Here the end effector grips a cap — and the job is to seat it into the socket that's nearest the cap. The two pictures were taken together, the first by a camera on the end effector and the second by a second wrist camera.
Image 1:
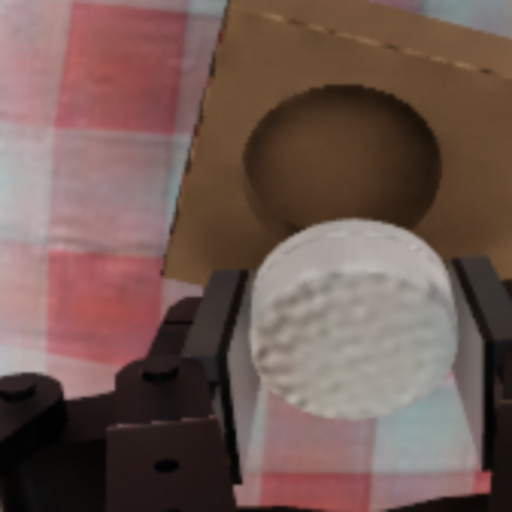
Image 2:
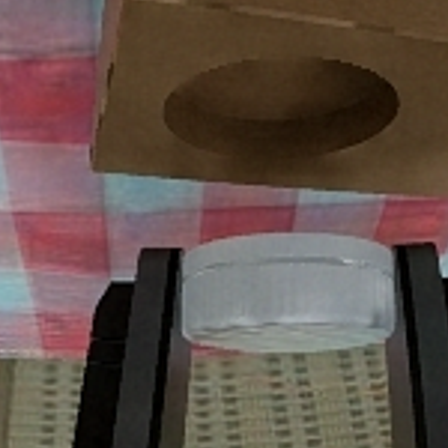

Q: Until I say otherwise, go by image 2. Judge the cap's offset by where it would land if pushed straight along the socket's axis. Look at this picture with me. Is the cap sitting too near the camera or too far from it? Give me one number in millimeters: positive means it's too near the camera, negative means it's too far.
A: -14.0 mm
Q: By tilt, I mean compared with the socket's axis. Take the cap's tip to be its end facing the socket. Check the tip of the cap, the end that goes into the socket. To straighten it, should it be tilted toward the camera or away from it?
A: Toward the camera
